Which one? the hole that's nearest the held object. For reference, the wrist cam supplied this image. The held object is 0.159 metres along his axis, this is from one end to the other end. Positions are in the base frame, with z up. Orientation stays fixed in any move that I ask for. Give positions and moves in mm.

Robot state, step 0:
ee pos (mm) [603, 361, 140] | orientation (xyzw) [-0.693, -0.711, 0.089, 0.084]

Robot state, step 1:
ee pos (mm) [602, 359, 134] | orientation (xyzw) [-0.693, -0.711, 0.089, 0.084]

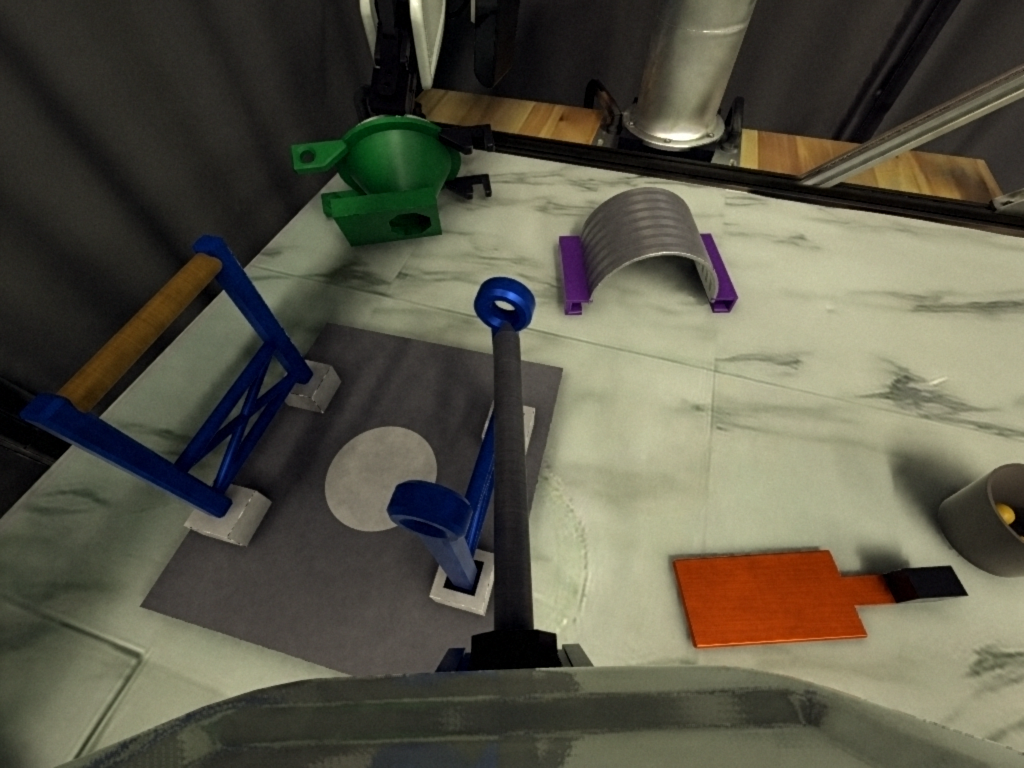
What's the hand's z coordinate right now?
134
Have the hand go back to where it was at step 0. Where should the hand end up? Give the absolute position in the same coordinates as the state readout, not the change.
[603, 361, 140]
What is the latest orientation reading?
[-0.693, -0.711, 0.089, 0.084]
